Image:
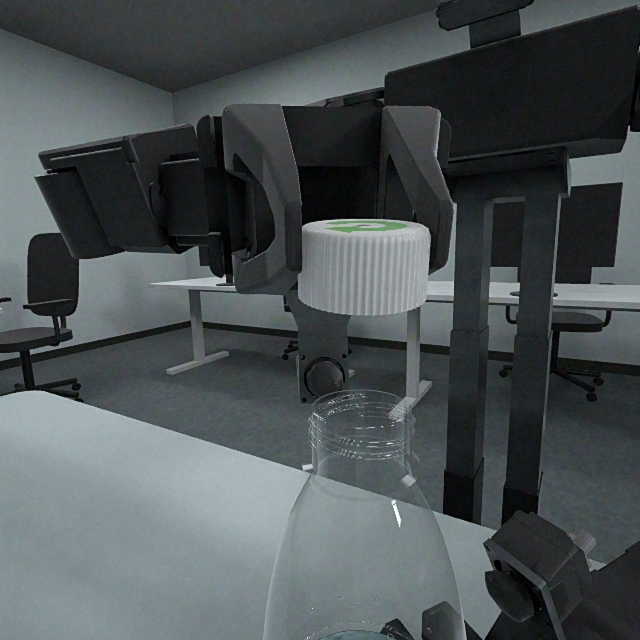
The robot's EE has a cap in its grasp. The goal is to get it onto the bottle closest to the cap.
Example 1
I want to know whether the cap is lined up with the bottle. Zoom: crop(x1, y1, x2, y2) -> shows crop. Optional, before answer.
crop(180, 180, 480, 480)
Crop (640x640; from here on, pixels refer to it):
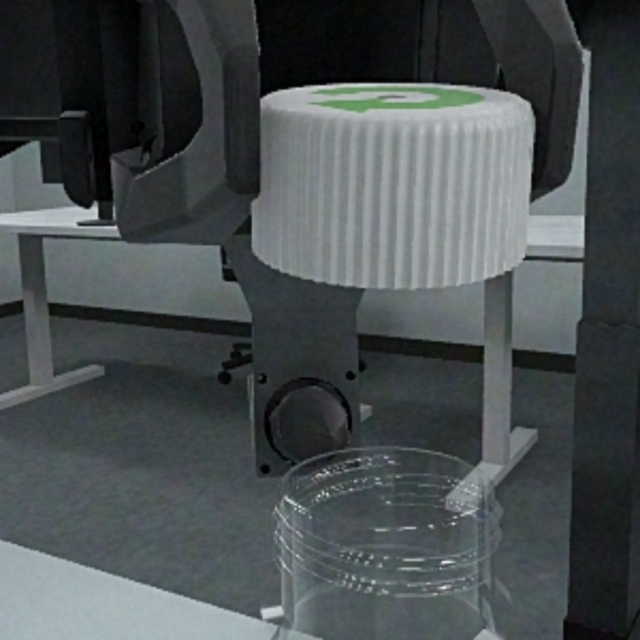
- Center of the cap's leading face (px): (386, 244)
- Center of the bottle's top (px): (385, 482)
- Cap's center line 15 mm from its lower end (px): (390, 115)
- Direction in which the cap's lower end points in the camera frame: [0.01, 0.94, 0.34]

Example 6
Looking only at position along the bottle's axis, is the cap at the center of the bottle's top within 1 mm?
No
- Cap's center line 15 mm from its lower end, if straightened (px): (385, 113)
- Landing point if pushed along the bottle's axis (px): (388, 490)

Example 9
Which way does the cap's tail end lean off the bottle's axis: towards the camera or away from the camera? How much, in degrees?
Towards, 9.7°

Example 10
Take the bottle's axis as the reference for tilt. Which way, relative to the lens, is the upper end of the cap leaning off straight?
Toward the lens

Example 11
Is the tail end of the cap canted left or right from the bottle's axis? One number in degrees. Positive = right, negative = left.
2.0

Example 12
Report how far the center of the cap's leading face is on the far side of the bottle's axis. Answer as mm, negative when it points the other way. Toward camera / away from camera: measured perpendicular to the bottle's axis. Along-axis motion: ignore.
-2.6

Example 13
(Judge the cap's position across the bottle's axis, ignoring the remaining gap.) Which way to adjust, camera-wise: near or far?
Far.
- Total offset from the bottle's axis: 2.7 mm
